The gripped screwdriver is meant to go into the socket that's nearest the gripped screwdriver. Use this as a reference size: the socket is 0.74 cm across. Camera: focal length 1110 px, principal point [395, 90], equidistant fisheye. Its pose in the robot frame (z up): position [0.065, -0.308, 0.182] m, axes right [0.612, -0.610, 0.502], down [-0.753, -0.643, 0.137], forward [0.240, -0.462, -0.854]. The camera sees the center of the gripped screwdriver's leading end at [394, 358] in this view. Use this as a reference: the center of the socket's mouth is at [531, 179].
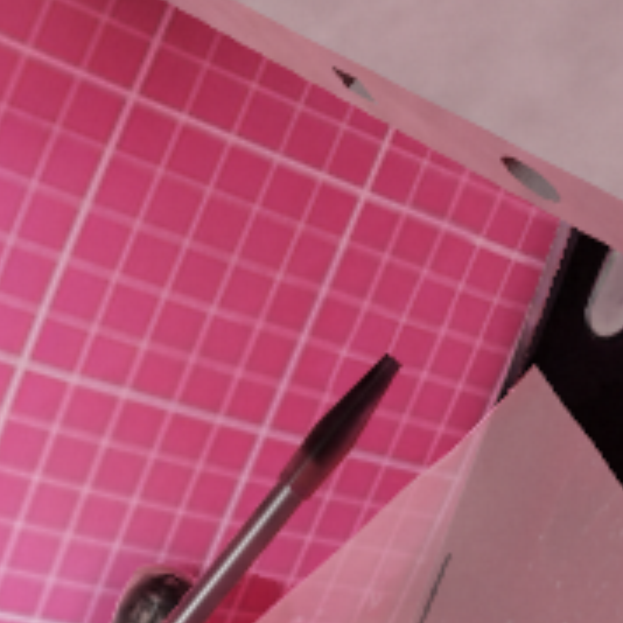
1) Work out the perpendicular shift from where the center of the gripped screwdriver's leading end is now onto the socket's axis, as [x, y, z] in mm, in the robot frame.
[0.0, 1.7, 2.2]

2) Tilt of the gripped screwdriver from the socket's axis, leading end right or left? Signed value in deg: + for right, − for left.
-1

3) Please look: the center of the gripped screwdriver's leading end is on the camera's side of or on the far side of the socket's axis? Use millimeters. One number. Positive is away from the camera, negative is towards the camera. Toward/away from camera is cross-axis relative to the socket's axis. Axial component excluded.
2.8

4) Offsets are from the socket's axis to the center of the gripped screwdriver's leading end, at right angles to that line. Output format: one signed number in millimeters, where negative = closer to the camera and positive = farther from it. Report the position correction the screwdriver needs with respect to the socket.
-2.8

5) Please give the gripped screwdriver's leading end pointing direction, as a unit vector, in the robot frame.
[1.00, 0.01, 0.00]
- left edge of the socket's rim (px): [501, 157]
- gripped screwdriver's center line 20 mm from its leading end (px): [272, 514]
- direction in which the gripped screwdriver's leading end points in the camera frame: [0.60, -0.76, 0.23]
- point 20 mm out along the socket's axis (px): [411, 335]
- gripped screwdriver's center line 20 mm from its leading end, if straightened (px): [271, 513]
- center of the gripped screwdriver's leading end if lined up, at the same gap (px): [394, 357]
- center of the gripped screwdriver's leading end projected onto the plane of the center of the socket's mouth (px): [527, 185]
